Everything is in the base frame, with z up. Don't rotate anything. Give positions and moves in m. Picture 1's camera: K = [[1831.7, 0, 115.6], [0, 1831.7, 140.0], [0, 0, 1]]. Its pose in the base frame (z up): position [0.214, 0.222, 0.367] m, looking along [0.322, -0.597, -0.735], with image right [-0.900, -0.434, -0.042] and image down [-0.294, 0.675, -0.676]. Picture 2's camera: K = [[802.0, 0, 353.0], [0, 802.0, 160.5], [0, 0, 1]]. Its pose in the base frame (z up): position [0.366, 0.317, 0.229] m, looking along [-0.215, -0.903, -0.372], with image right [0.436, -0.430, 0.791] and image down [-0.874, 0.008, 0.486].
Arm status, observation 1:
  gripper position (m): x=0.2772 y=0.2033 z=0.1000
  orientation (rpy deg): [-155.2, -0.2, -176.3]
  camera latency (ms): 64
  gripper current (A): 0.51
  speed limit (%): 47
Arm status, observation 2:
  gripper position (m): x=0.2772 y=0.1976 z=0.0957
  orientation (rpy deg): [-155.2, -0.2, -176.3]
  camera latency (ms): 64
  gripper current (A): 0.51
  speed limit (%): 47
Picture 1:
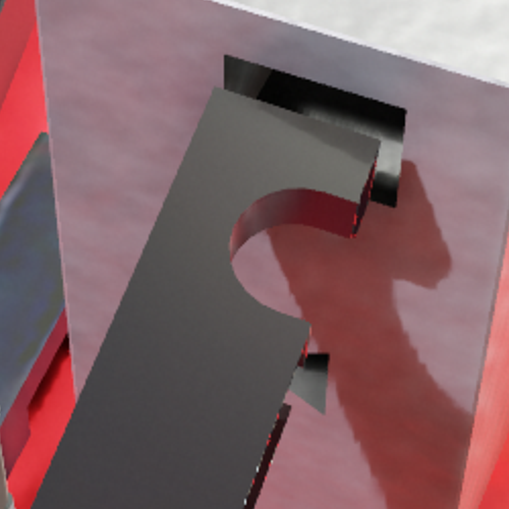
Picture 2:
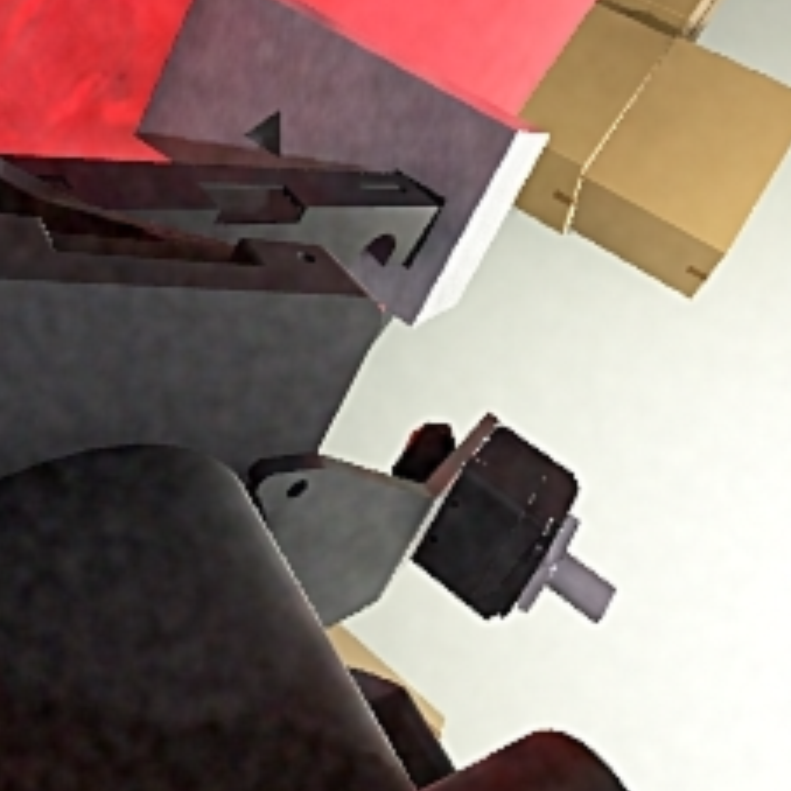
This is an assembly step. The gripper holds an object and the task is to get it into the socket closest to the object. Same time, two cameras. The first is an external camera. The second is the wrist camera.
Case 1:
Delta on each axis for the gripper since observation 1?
x=0.0000 y=-0.0057 z=-0.0043
